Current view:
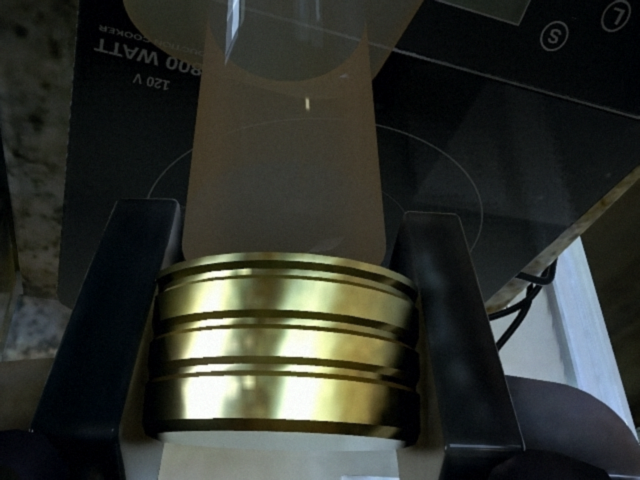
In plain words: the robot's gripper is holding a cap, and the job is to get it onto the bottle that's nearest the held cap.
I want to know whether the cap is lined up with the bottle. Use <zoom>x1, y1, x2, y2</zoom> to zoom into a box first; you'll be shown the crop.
<zoom>80, 100, 460, 480</zoom>
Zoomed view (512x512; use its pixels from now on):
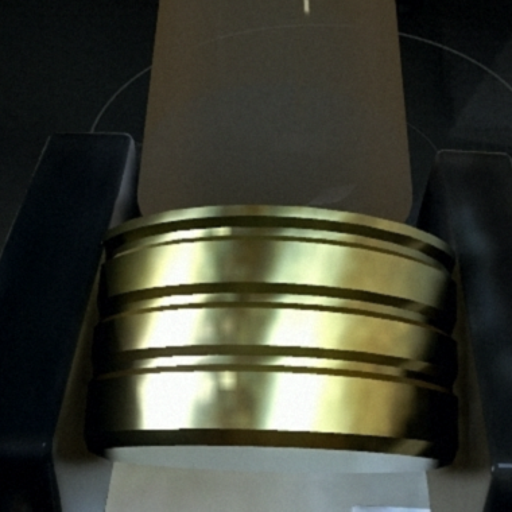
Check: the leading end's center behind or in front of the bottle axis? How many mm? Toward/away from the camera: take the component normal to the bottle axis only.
in front, 0.5 mm
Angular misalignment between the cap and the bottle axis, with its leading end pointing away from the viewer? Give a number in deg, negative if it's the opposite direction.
-14.4
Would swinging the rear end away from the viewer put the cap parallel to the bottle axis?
no
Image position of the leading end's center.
(278, 261)
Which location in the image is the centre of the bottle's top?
(275, 204)
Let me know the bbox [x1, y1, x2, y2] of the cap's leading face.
[95, 202, 458, 303]
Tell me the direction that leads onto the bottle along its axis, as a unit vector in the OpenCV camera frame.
[-0.02, -0.82, 0.57]
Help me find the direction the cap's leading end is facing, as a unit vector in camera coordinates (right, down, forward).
[0.03, -0.94, 0.35]
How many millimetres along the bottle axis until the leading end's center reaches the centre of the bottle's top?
6.3 mm
